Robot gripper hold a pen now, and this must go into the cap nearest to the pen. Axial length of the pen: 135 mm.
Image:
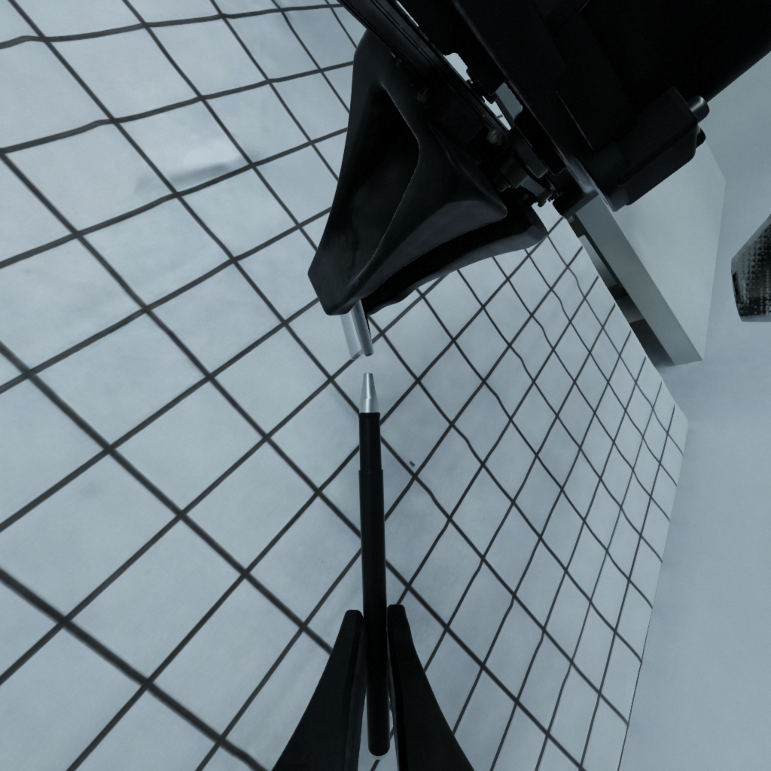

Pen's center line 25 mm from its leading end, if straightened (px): (384, 436)

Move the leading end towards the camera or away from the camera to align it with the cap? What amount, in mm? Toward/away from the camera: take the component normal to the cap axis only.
Can't tell exactly from this view: somewhere between 5 mm towards and 5 mm away. A closer look or another angle would help.
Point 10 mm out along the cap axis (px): (369, 380)
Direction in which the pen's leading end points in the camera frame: [-0.03, -1.00, 0.09]
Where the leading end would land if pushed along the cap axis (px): (363, 355)
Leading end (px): (368, 373)
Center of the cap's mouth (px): (362, 356)
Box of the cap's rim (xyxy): [351, 352, 373, 359]
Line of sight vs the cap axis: 80.8°

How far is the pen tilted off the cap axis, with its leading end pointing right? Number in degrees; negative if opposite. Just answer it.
12.8

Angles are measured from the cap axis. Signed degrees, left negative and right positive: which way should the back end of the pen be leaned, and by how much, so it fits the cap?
+12.8°

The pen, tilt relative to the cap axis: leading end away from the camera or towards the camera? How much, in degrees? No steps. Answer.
0.9° away

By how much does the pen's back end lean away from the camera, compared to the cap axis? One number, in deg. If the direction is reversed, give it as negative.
-0.9

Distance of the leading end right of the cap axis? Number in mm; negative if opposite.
0

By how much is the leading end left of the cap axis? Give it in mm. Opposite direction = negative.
0
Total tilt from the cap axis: 12.8°
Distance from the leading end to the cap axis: 2 mm
